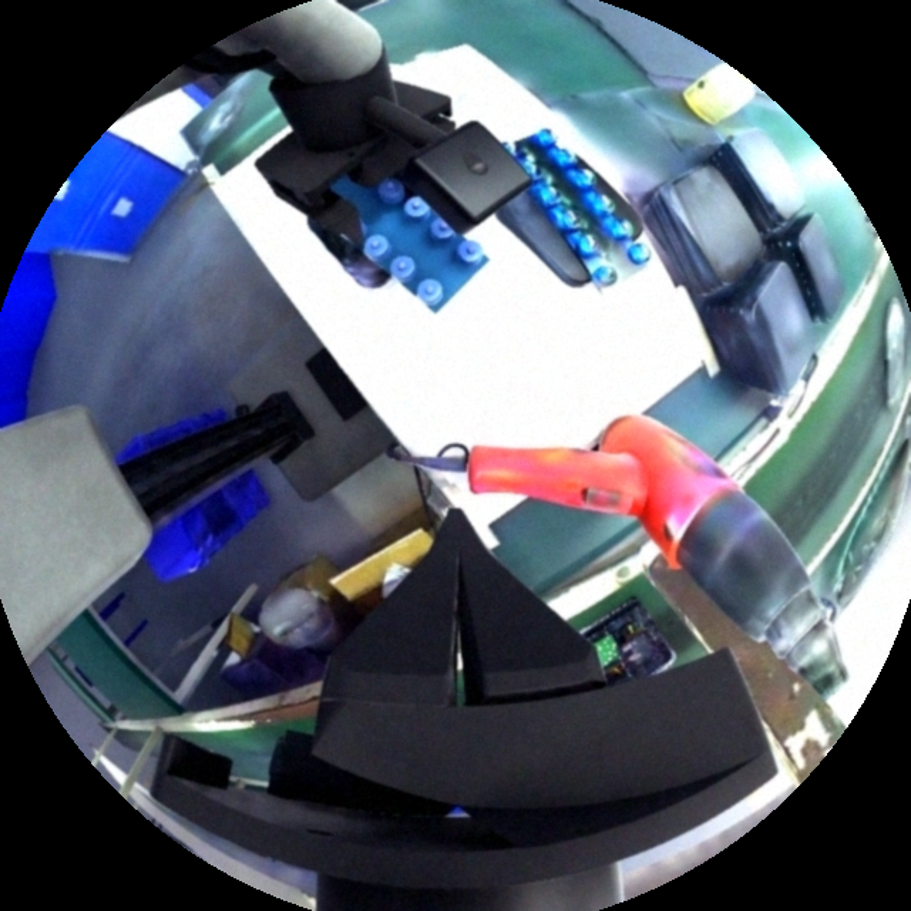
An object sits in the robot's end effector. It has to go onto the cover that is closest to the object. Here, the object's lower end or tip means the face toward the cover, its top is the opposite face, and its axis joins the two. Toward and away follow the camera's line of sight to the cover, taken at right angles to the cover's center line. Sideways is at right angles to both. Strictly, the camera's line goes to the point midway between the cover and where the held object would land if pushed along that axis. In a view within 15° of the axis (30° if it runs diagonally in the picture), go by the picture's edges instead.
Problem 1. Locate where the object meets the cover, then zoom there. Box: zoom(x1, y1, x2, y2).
zoom(180, 60, 510, 390)
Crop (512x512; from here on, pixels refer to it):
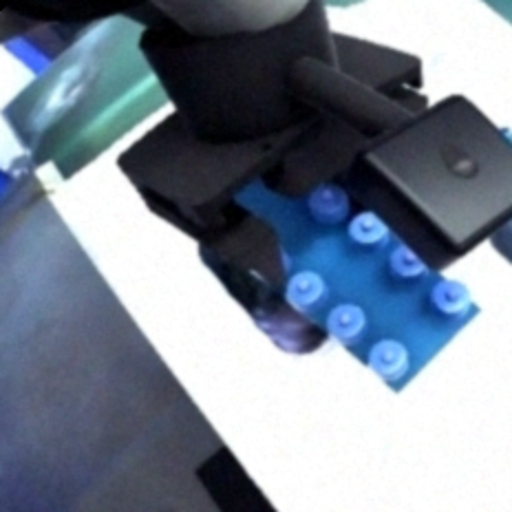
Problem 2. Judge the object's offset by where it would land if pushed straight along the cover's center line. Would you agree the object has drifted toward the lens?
Yes
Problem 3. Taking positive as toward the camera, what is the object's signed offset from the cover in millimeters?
+21 mm
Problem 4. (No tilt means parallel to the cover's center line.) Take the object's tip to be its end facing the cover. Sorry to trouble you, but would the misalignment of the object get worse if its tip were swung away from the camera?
Yes
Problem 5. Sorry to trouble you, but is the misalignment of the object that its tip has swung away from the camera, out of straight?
Yes
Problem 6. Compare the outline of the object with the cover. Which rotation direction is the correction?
Clockwise
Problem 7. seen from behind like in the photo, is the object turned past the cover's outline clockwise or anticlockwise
anticlockwise
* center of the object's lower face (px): [322, 254]
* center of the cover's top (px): [315, 236]
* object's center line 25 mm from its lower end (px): [313, 237]
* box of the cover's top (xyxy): [185, 129, 461, 369]
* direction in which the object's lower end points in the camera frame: [-0.03, -0.32, 0.95]
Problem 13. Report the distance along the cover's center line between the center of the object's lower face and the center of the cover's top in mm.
Hard to tell at this size: roughly 3 to 36 mm. A closer look would help.
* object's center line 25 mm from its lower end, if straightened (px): [313, 236]
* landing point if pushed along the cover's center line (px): [327, 265]
